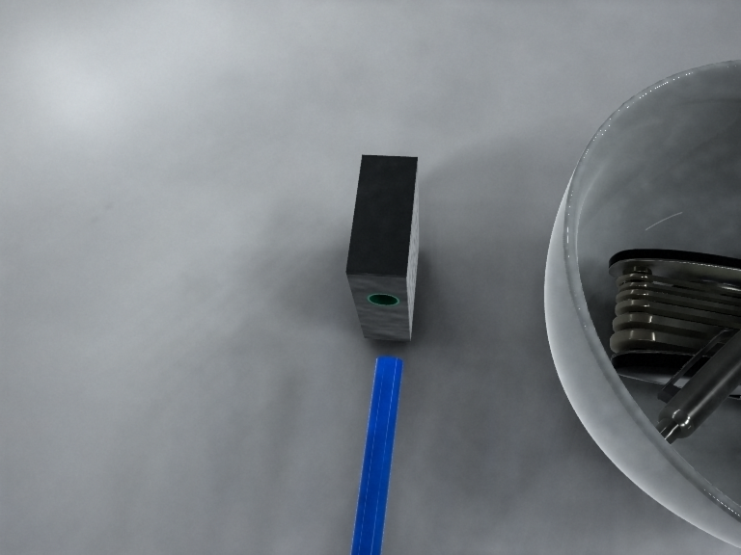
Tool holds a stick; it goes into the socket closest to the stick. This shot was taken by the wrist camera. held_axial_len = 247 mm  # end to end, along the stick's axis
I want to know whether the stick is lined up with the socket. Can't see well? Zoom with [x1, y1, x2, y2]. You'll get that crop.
[280, 260, 490, 470]
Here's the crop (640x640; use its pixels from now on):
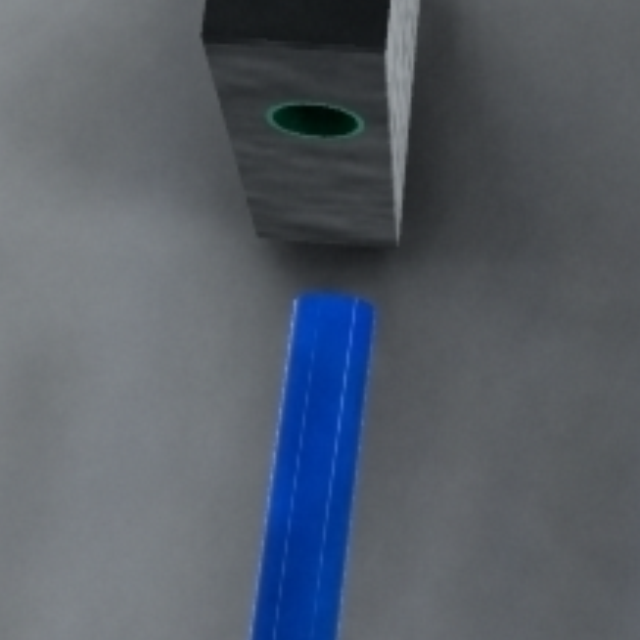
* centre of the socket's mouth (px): [315, 121]
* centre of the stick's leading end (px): [335, 305]
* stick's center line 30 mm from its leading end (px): [298, 618]
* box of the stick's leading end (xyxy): [294, 293, 375, 317]
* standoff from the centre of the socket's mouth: 20.8 mm
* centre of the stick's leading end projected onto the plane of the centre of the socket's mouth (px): [354, 112]
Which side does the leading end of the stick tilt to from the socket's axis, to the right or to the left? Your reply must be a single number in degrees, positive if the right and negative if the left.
1
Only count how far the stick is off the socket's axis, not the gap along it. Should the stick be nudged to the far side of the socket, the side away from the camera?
Yes
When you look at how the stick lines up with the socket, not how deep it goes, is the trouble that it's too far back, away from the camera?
No
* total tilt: 1°
